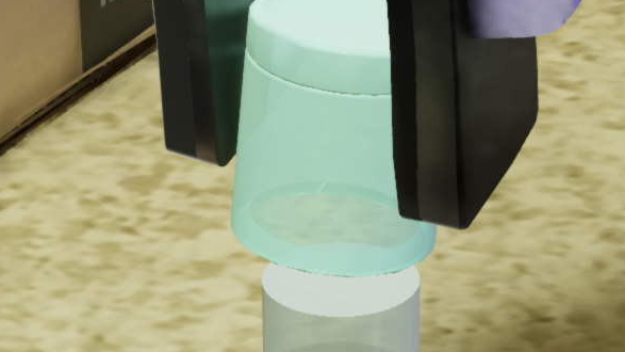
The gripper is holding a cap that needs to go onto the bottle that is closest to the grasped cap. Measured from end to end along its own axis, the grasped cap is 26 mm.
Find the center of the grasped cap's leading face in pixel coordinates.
(332, 233)

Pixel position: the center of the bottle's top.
(340, 278)

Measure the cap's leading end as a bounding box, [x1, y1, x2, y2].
[230, 191, 434, 278]

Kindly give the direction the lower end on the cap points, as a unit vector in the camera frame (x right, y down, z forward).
[-0.08, 0.92, 0.38]

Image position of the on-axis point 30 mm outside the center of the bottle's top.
(338, 28)

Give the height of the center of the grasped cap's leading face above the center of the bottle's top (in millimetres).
6 mm

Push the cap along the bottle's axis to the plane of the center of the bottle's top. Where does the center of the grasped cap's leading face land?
(333, 285)

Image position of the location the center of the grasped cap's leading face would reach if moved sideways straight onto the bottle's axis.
(340, 226)

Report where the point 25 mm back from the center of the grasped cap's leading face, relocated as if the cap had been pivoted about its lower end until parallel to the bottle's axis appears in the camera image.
(330, 22)

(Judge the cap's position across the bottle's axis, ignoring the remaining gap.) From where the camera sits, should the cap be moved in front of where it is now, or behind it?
behind

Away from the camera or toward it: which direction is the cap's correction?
Away from the camera.

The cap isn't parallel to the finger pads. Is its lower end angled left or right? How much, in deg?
0°

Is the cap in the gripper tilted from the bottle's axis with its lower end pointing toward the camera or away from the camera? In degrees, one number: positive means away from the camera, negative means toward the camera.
-3
